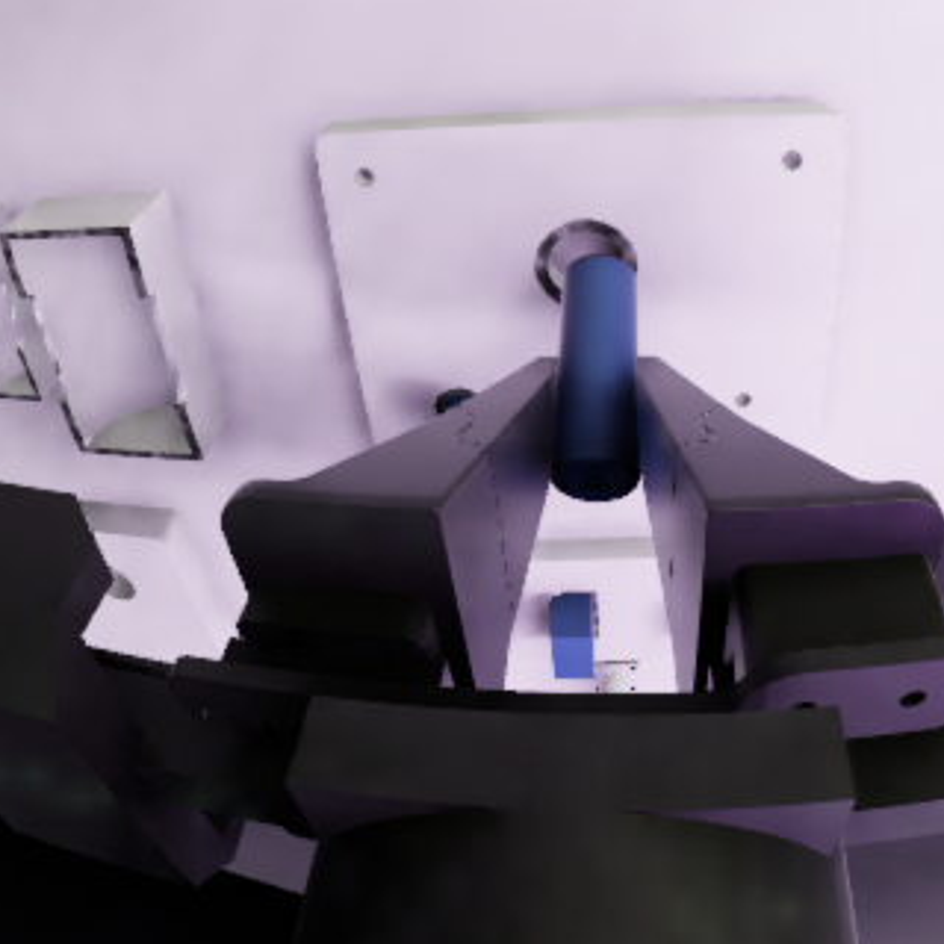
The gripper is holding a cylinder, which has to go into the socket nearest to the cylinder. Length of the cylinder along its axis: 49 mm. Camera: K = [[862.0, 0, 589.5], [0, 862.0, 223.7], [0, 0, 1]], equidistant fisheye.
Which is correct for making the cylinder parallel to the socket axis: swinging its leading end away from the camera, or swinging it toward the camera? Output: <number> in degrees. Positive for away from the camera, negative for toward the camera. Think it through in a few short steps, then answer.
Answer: If it were straight, the cylinder would be seen about 29° from end-on
It's seen about 47° from end-on
Its rear end leans 47 - 29 = 18° away from the camera, so its leading end points toward the camera
Answer: 18
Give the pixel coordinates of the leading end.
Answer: [600, 277]
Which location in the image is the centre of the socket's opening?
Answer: [585, 266]
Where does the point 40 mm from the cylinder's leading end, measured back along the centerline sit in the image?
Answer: [596, 439]
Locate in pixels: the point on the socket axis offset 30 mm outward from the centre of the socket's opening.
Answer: [584, 342]
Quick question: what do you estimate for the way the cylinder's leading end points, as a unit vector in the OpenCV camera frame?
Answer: [0.03, -0.69, 0.72]
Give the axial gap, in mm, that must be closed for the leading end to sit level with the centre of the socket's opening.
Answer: 5.8 mm
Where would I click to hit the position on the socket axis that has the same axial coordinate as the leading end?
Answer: [585, 279]
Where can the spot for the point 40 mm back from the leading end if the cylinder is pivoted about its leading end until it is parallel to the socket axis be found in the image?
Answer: [601, 391]
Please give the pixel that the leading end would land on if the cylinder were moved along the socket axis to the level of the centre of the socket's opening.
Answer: [600, 264]
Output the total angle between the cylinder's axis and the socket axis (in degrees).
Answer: 18°
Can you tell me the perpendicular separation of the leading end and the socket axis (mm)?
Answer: 3.1 mm
